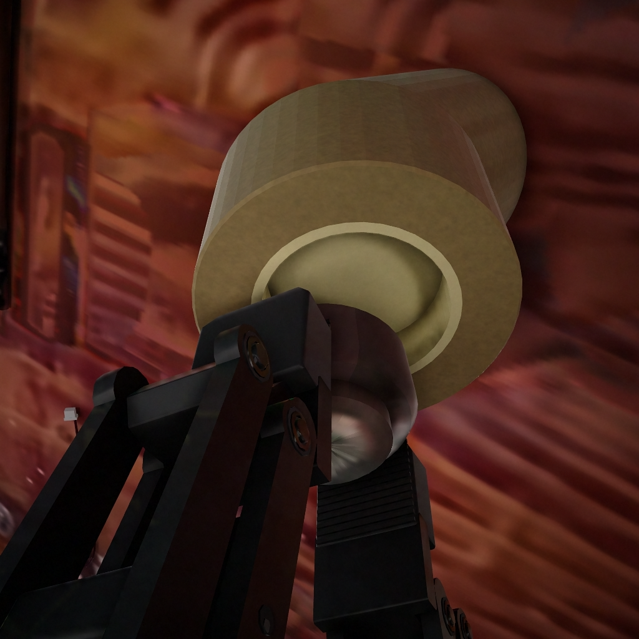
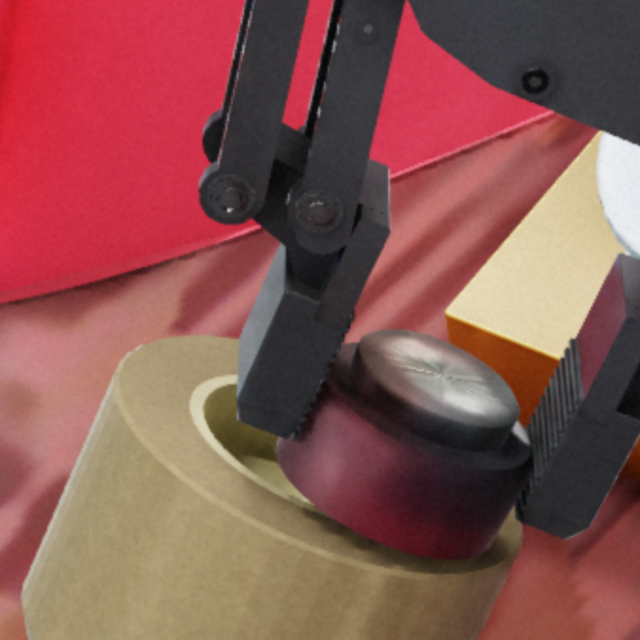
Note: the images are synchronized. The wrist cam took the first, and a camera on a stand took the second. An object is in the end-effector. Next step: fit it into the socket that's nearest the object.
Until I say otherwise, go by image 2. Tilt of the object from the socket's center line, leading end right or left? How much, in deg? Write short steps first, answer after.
Leading end at (384, 492)
10 mm back along its center line: (417, 423)
If it were straight, that would be at (416, 422)
The difference has a component of 1.5 px right
At about 8.34 px/mm, that's 1.5 / 8.34 = 0.2 mm
Its back end leans asin(0.2 / 10) = 1° that way, so its leading end points left
Final answer: left, 1°

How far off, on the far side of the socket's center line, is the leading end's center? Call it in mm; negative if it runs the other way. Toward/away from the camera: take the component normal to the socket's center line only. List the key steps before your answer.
Image 2: leading end at (384, 492), socket at (321, 451)
Image 1: leading end at (323, 367), socket at (356, 312)
Let g be the gap along the axis, d the offset away from image 2's camera, and s the offset to the right in image 2
s ≈ 9.0 mm
In image 2 it looks -1.4 mm out along the axis: 0.92 g + 0.4 d = -1.4
In image 1 it looks -6.1 mm across the axis (right is positive): 0.98 d + 0.17 s = -6.1
Solving: g = 1.9 mm, d = -7.8 mm
Final answer: -7.8
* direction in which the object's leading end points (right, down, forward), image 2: [-0.41, 0.84, 0.36]
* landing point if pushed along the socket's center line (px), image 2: (378, 505)
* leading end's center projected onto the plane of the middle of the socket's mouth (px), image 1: (323, 360)

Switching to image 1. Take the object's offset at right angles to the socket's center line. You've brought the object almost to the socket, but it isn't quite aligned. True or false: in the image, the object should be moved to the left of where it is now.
False

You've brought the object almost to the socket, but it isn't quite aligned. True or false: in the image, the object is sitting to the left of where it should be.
True

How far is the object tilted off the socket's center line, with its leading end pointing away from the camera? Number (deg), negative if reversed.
-1
